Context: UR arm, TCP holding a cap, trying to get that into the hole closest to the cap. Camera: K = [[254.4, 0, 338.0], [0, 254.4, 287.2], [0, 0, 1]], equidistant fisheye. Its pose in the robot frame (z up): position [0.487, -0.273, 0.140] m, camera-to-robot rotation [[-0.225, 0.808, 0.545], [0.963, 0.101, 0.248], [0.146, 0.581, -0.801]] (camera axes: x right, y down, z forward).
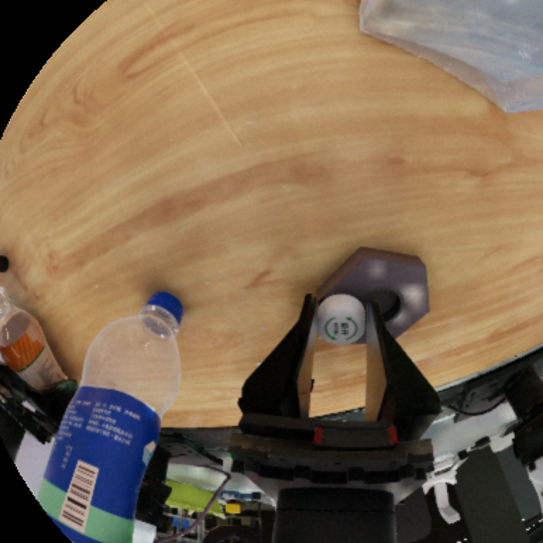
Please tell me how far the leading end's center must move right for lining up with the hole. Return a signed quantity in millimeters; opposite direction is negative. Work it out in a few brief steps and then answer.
Leading end at [341, 313], hole at [379, 308]
Gap along the axis ≈ 4.0 mm
Pushed straight in, it lands at [340, 309]
Its miss has a component of 37.4 px left
Scale that way ≈ 1.48 px/mm
Offset = 37.4 / 1.48 = 25.3 mm
Answer: +25.3
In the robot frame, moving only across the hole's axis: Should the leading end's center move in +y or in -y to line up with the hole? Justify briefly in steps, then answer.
Move right ≈ 25.2 mm, along [-0.50, 0.87, 0.00]
Move away from the camera ≈ 10.0 mm, along [0.87, 0.50, 0.00]
y: 25.2 × 0.87 + 10.0 × 0.5 = 26.9 mm
Answer: +y
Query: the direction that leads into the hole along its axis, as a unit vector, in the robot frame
[0.00, 0.00, -1.00]
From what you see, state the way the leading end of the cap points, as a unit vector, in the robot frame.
[0.02, 0.17, -0.98]
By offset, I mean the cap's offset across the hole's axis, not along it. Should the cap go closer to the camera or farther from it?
Farther
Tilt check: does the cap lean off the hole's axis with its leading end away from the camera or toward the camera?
Away
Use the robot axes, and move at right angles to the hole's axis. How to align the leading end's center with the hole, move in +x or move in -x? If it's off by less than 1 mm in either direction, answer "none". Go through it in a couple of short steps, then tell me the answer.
Move right ≈ 25.2 mm, along [-0.50, 0.87, 0.00]
Move away from the camera ≈ 10.0 mm, along [0.87, 0.50, 0.00]
x: 25.2 × -0.5 + 10.0 × 0.87 = -3.9 mm
Answer: -x
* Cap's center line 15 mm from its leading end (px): [341, 328]
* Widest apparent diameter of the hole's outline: 46 px
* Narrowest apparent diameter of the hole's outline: 33 px
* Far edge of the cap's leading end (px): [347, 330]
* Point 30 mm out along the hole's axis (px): [392, 339]
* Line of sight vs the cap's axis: 38 deg
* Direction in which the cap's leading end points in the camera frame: [0.02, -0.54, 0.84]
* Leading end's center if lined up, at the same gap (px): [380, 311]
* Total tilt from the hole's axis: 10 deg
